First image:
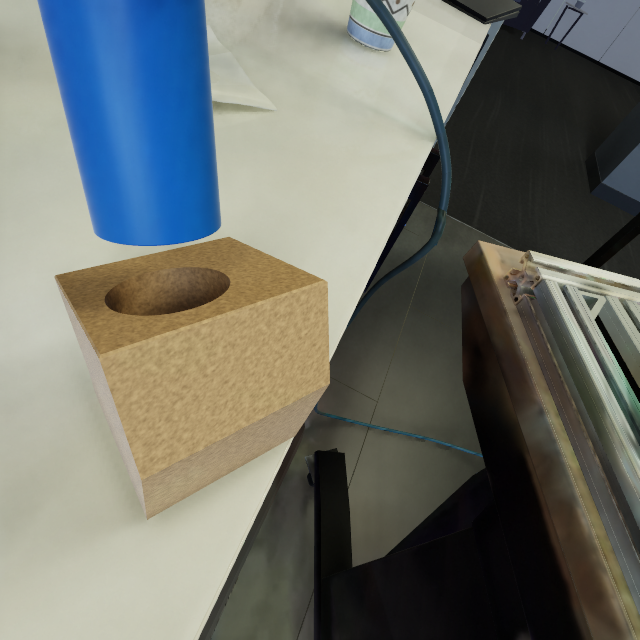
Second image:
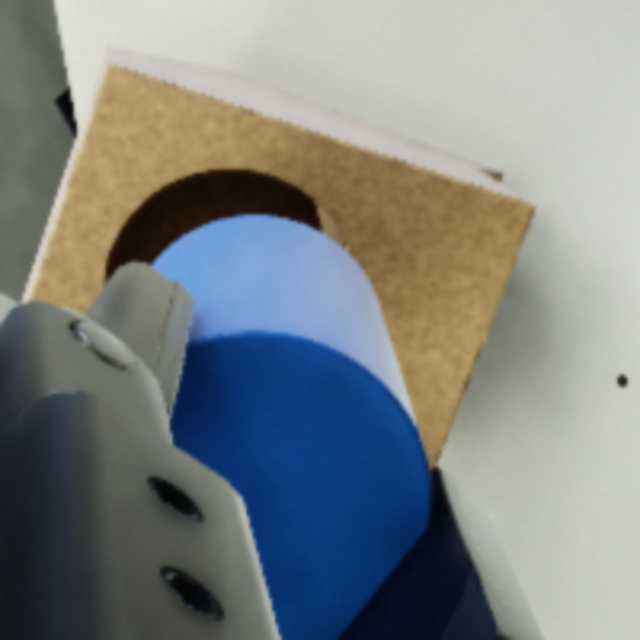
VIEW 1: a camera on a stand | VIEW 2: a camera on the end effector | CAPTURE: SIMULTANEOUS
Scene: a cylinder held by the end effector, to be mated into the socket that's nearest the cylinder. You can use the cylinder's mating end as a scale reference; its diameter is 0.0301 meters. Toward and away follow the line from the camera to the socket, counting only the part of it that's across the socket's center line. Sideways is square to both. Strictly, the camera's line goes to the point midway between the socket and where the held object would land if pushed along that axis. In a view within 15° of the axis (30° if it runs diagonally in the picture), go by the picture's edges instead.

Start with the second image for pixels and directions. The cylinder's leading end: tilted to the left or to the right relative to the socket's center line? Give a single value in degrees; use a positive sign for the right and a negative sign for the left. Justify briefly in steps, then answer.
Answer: Leading end at (254, 339)
50 mm back along its center line: (256, 475)
If it were straight, that would be at (305, 470)
The difference has a component of 48.0 px to the left
At about 11.35 px/mm, that's 48.0 / 11.35 = 4.2 mm
Its tail end leans asin(4.2 / 50) = 5° that way, so its leading end points to the right
Answer: 5

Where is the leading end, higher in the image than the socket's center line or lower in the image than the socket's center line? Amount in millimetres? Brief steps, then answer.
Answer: Leading end at (254, 339), socket at (227, 290)
Gap along the axis ≈ 15.6 mm
Pushed straight in, it lands at (243, 310)
Its miss has a component of 20.1 px toward the bottom of the picture
Scale that way ≈ 7.74 px/mm
Offset = 20.1 / 7.74 = 2.6 mm
Answer: Lower, 2.6 mm

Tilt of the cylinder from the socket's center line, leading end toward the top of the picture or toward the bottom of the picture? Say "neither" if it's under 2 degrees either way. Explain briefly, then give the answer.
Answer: Leading end at (254, 339)
50 mm back along its center line: (256, 475)
If it were straight, that would be at (305, 470)
The difference has a component of 5.2 px toward the bottom of the picture
At about 10.87 px/mm, that's 5.2 / 10.87 = 0.5 mm
Its tail end leans asin(0.5 / 50) = 1° that way, so its leading end points toward the top of the picture
Answer: neither
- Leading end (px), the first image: (160, 226)
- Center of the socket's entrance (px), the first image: (169, 288)
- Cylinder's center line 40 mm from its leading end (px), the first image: (129, 31)
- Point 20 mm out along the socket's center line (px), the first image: (152, 211)
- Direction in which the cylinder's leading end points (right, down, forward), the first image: [-0.05, 0.86, 0.51]
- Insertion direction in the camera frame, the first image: [0.03, 0.88, 0.47]
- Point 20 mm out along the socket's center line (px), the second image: (240, 325)
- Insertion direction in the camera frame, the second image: [0.02, -0.18, 0.98]
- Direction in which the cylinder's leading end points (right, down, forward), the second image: [0.10, -0.19, 0.98]
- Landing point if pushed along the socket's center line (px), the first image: (173, 283)
